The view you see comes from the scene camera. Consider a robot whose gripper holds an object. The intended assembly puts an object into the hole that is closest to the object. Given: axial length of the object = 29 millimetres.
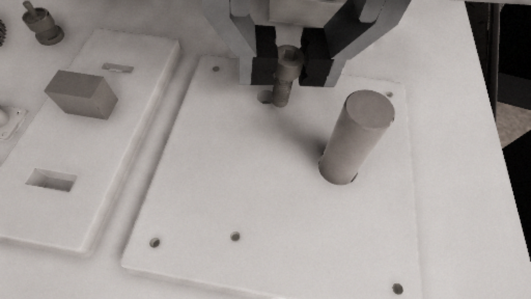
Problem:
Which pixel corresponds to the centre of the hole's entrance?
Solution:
[265, 96]
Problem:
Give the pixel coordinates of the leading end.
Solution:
[279, 101]
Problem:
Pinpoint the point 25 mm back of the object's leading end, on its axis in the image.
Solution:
[287, 61]
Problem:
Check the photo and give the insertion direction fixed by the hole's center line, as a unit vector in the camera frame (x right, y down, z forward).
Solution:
[-0.02, 0.49, 0.87]
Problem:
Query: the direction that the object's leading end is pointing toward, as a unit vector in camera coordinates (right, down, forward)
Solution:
[-0.09, 0.50, 0.86]
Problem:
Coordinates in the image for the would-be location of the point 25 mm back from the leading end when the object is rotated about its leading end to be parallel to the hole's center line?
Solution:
[283, 62]
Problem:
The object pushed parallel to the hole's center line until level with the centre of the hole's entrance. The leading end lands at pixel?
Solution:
[279, 105]
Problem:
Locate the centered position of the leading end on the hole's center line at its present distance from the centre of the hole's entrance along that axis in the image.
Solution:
[266, 92]
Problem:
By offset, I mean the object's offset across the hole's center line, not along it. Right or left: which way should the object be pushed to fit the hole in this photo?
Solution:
It should be pushed to the left.
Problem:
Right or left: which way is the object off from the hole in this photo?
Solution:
It's off to the right.
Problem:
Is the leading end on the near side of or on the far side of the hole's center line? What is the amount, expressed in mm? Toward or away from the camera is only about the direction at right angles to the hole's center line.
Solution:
near side, 5 mm
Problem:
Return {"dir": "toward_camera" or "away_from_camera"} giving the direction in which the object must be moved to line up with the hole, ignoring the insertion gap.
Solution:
{"dir": "away_from_camera"}
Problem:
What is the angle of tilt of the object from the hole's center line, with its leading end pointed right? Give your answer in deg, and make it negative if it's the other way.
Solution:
-4
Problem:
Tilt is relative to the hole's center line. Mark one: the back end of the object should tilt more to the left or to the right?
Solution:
left
